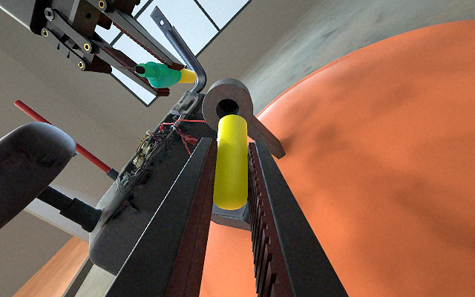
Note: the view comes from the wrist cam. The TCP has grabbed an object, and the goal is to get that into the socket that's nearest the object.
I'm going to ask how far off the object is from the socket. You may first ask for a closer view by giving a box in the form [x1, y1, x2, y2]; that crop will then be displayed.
[140, 60, 320, 240]
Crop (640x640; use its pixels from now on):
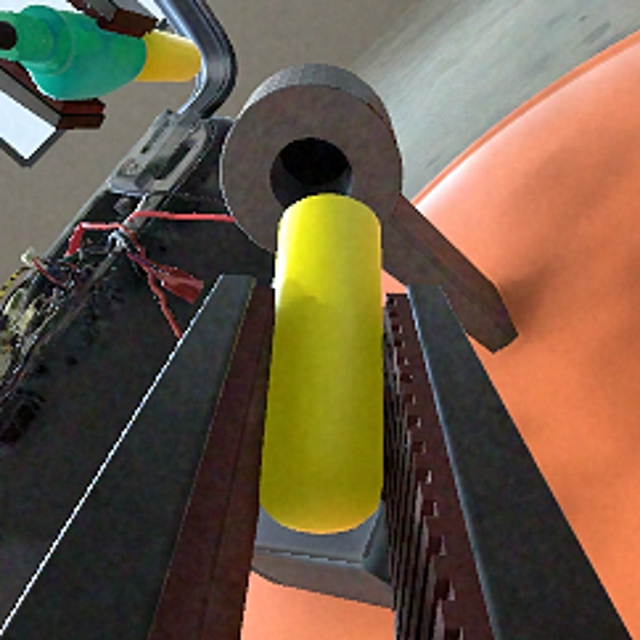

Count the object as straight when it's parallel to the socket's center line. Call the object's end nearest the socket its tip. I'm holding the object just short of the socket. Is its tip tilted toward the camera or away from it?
Toward the camera.

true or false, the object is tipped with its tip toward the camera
true

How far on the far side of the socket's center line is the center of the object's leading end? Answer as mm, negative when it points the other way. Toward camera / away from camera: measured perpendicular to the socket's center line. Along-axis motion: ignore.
-4.5

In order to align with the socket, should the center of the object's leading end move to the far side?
yes
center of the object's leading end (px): (330, 230)
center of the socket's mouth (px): (311, 179)
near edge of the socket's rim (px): (314, 137)
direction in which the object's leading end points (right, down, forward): [0.01, -0.78, 0.62]
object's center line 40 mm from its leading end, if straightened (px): (325, 358)
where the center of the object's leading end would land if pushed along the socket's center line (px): (333, 161)
